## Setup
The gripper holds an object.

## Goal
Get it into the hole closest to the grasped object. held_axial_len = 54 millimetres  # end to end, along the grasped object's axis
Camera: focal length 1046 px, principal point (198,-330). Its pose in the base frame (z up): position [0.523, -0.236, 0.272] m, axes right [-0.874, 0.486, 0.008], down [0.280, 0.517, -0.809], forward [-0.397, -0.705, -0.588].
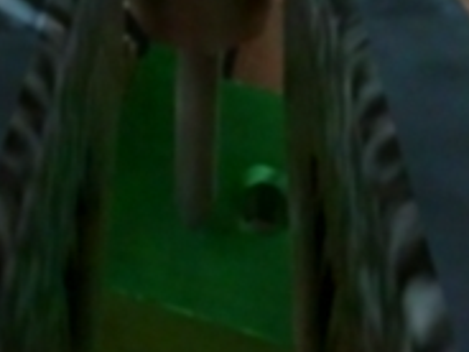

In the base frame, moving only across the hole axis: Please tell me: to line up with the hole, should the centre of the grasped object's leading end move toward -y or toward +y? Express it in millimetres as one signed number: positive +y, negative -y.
0.7
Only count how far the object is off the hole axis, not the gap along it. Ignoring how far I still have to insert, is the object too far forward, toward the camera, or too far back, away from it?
It's too far forward.
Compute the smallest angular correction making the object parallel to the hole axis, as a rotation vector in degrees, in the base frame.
[-10, 7, 0]
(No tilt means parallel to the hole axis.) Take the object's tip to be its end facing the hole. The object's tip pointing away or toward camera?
toward
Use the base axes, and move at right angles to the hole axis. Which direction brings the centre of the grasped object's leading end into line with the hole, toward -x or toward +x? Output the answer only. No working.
-x
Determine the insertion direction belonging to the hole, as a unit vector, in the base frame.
[0.00, 0.00, -1.00]
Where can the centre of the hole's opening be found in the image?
(263,201)
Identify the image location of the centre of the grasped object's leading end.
(194,226)
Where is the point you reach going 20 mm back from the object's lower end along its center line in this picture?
(198,92)
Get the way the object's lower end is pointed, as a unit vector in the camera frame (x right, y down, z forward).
[-0.02, 0.91, 0.41]
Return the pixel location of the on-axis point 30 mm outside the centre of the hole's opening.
(277,46)
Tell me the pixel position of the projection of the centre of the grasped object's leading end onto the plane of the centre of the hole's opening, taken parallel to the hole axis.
(194,232)
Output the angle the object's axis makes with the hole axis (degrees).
12
